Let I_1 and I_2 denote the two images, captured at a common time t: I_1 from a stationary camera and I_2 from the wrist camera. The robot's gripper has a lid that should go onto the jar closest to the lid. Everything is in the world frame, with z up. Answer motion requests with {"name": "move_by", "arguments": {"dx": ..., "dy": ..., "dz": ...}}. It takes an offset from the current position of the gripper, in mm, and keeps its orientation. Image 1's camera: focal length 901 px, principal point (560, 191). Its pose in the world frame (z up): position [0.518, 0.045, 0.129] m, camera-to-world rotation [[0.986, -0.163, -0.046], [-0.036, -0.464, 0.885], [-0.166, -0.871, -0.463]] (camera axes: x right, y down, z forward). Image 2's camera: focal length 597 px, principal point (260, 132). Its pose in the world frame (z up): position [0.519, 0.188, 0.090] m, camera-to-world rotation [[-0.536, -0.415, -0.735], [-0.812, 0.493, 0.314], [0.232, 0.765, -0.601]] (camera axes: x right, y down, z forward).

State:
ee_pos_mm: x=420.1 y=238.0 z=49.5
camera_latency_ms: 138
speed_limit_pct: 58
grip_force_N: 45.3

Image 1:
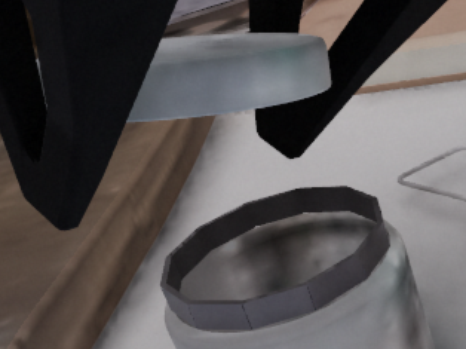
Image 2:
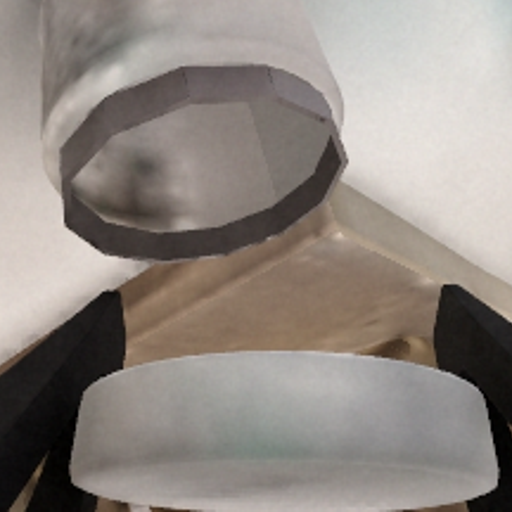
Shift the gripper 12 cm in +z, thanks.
{"name": "move_by", "arguments": {"dx": 0.0, "dy": 0.0, "dz": 120.0}}
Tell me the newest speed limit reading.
58%
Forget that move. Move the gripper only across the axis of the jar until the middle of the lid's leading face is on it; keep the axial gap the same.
{"name": "move_by", "arguments": {"dx": 6.0, "dy": 0.5, "dz": 0.0}}
